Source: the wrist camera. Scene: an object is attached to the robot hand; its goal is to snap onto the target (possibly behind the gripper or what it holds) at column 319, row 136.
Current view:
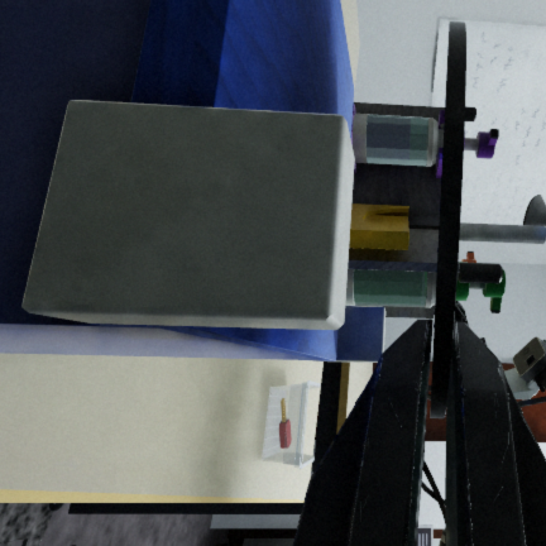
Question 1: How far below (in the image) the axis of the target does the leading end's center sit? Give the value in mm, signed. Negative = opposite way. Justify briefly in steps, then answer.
Leading end at [438, 228], target at [319, 136]
Gap along the axis ≈ 34.3 mm
Pushed straight on, it lands at [317, 223]
Its miss has a component of 87.0 px down in the image
Scale that way ≈ 3.62 px/mm
Offset = 87.0 / 3.62 = 24.0 mm
So: 24.0
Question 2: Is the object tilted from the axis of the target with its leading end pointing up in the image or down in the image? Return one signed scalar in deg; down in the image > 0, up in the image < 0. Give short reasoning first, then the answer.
Leading end at [438, 228]
10 mm back along its center line: [473, 230]
If it were straight, that would be at [472, 229]
The difference has a component of 0.1 px up in the image
At about 3.47 px/mm, that's 0.1 / 3.47 = 0.0 mm
Its tail end leans asin(0.0 / 10) = 0° that way
So: 0
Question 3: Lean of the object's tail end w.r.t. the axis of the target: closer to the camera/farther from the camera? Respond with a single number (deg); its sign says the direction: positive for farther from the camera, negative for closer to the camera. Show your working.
Leading end at [438, 228]
10 mm back along its center line: [473, 230]
If it were straight, that would be at [472, 229]
The difference has a component of 0.5 px closer to the camera
At about 0.62 px/mm, that's 0.5 / 0.62 = 0.8 mm
Its tail end leans asin(0.8 / 10) = 5° that way, so its leading end points farther from the camera
So: -5
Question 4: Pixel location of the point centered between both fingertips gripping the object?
[440, 327]
